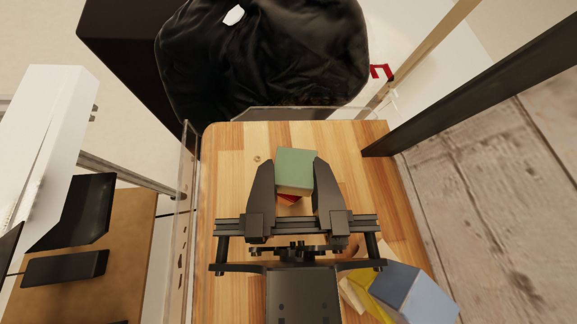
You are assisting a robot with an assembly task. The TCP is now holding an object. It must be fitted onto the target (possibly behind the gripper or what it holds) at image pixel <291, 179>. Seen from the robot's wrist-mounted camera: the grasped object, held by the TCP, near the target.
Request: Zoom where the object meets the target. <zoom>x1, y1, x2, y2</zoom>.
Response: <zoom>230, 130, 330, 230</zoom>
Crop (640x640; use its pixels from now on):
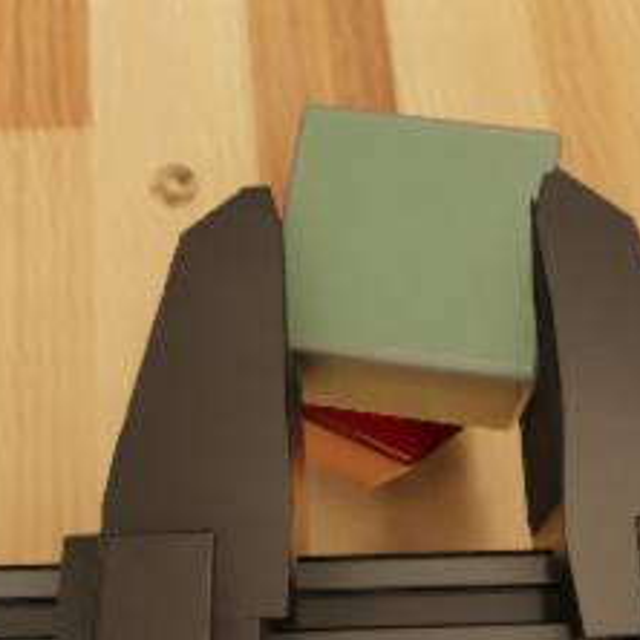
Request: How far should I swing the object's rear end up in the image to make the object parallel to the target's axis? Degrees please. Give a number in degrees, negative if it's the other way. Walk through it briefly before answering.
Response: Bottom at (413, 308)
20 mm back along its center line: (411, 257)
If it were straight, that would be at (443, 263)
The difference has a component of 5.5 px up in the image
At about 8.37 px/mm, that's 5.5 / 8.37 = 0.7 mm
Its rear end leans asin(0.7 / 20) = 2° that way, so its bottom points down in the image
Answer: -2
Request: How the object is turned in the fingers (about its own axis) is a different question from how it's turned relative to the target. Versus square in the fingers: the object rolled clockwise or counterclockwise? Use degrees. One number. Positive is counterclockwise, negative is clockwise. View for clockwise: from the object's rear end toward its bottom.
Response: -10
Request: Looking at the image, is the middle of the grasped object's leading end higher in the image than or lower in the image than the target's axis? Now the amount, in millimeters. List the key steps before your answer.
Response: Bottom at (413, 308), target at (393, 317)
Gap along the axis ≈ 18.2 mm
Pushed straight on, it lands at (392, 340)
Its miss has a component of 23.3 px down in the image
Scale that way ≈ 6.66 px/mm
Offset = 23.3 / 6.66 = 3.5 mm
Answer: lower, 3.5 mm
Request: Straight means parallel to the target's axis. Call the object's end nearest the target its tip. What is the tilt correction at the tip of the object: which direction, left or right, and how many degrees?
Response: Left, 10°
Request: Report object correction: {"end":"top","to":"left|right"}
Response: {"end":"top","to":"right"}
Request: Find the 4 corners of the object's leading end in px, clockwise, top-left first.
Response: (321, 194), (537, 220), (515, 435), (283, 402)
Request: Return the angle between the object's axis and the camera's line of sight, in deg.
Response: 17 degrees
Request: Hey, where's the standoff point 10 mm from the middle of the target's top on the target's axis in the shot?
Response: (404, 299)
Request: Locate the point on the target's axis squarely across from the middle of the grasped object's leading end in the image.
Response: (414, 283)
